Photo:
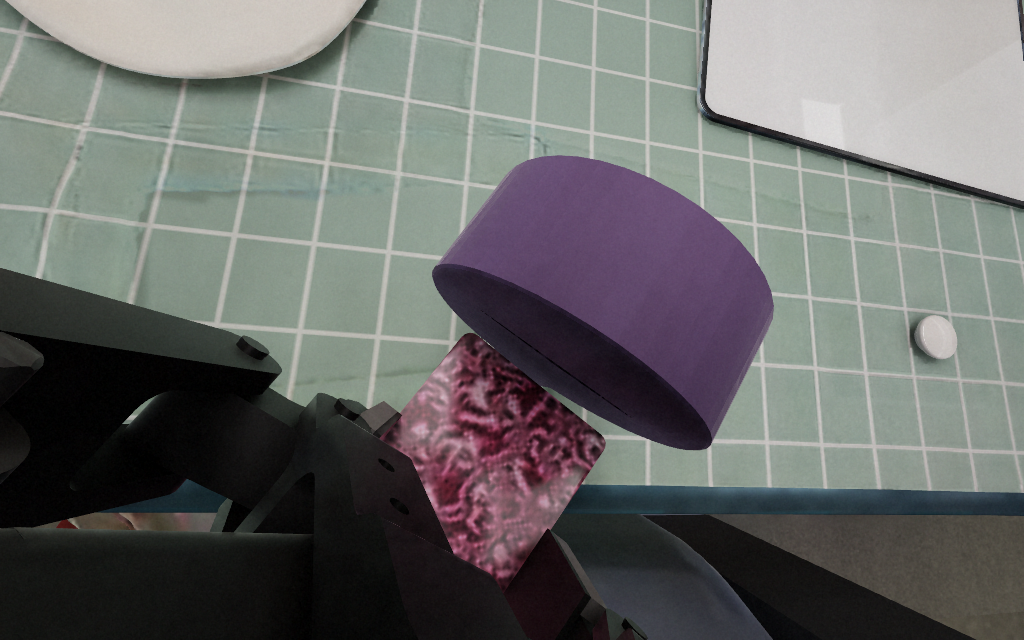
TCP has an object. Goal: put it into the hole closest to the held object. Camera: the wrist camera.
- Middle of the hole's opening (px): (555, 364)
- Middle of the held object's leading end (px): (539, 385)
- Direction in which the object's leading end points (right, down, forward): [0.61, -0.77, 0.17]
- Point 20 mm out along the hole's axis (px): (519, 421)
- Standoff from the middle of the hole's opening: 7 mm
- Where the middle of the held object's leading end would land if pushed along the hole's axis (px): (552, 365)
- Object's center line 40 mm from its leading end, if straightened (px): (464, 503)
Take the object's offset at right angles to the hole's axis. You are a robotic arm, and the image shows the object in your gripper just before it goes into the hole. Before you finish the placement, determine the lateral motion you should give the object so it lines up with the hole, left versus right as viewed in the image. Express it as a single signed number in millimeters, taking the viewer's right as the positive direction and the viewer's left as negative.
+1 mm
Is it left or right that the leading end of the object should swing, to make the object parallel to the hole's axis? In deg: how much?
Left, 4.1°
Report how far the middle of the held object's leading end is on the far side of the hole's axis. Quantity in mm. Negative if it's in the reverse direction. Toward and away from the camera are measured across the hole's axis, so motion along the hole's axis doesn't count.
5
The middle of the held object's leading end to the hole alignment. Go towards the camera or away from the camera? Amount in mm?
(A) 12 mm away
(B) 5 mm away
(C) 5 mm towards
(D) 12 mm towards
C
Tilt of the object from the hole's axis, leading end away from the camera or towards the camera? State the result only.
Towards
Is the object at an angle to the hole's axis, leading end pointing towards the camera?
Yes
